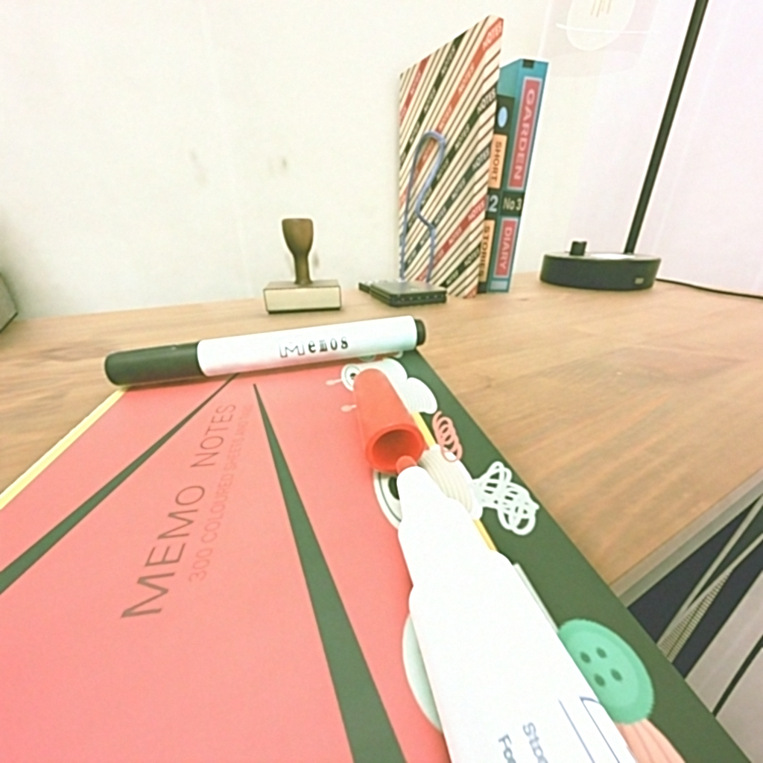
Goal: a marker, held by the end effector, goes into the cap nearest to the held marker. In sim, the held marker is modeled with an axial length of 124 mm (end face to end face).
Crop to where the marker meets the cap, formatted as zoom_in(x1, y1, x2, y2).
zoom_in(310, 370, 520, 580)
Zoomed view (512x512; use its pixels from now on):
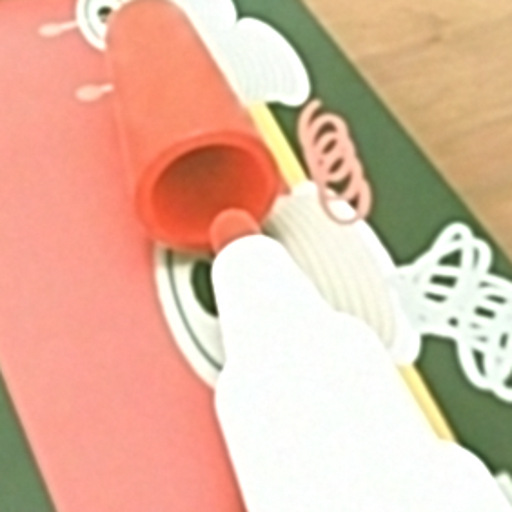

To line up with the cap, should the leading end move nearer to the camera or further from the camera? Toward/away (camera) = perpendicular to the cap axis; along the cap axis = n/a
Further

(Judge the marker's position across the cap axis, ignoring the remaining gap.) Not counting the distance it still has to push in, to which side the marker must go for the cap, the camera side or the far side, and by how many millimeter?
To the far side, 3.7 mm.
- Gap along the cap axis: 9.0 mm

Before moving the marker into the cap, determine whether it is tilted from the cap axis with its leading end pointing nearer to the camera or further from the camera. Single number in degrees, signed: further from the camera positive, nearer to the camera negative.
+3

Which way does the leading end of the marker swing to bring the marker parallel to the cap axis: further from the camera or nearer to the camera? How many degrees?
3° nearer
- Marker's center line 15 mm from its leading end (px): (286,350)
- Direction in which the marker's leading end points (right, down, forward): [-0.21, -0.39, 0.90]
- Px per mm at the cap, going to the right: 10.0

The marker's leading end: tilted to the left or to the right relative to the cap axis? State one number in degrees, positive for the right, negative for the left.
-1
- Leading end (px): (229,224)
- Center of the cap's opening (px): (209,193)
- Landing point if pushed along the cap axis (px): (205,163)
